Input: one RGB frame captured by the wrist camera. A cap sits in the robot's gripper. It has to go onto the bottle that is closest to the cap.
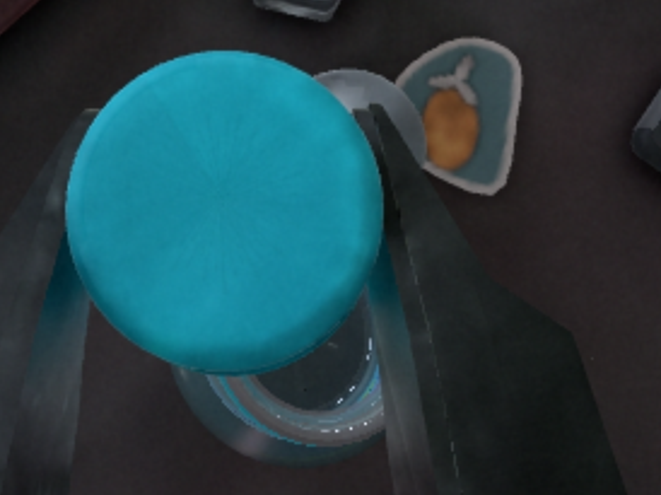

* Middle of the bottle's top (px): [323, 328]
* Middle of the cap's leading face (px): [229, 221]
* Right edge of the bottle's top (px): [429, 328]
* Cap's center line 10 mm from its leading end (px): [225, 209]
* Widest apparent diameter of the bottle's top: 220 px
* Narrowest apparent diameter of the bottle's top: 203 px
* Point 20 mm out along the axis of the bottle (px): [338, 330]
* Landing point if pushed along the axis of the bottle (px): [232, 229]
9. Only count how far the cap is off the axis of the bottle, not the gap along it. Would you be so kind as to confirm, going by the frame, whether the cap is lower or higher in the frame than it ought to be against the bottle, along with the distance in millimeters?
Higher, 11.4 mm
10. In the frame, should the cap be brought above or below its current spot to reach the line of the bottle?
Below
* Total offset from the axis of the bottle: 15.6 mm
